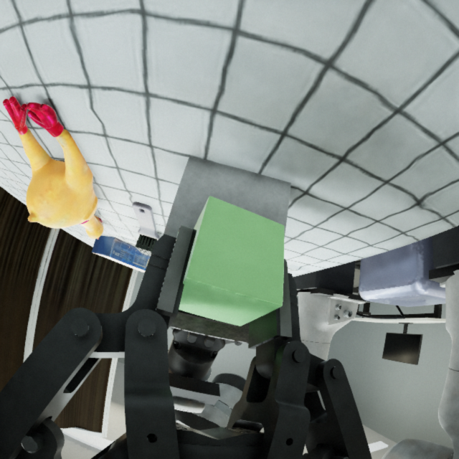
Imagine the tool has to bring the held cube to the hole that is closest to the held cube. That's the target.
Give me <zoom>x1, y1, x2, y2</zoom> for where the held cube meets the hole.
<zoom>130, 200, 270, 340</zoom>
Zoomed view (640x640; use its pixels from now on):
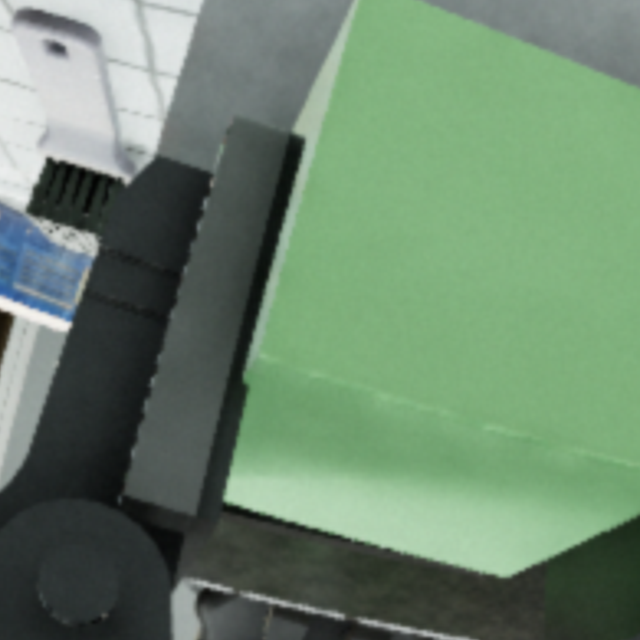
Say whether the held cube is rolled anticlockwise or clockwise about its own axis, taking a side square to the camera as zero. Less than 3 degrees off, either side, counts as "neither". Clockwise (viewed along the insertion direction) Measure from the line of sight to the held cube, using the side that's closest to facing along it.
Anticlockwise
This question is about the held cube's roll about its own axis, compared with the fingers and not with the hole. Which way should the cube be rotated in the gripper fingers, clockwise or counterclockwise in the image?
Counterclockwise
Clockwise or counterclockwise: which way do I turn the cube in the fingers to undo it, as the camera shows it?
counterclockwise
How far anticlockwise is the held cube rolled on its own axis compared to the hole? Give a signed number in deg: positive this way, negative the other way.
-1.6
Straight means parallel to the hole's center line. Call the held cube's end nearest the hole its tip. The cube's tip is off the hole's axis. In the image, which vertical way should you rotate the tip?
Up
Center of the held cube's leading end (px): x=381, y=375
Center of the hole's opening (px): x=372, y=389
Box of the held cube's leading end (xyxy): [178, 182, 545, 579]
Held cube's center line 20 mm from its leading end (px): x=451, y=297
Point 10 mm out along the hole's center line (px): x=377, y=384
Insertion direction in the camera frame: [-0.13, 0.30, 0.95]
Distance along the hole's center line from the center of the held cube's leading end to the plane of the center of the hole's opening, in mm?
Unclear from nearly end-on: roughly 8 to 22 mm. A side view would help.
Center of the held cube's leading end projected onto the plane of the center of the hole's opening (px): x=370, y=388
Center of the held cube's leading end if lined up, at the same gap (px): x=383, y=377
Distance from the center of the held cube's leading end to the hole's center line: 0.3 mm
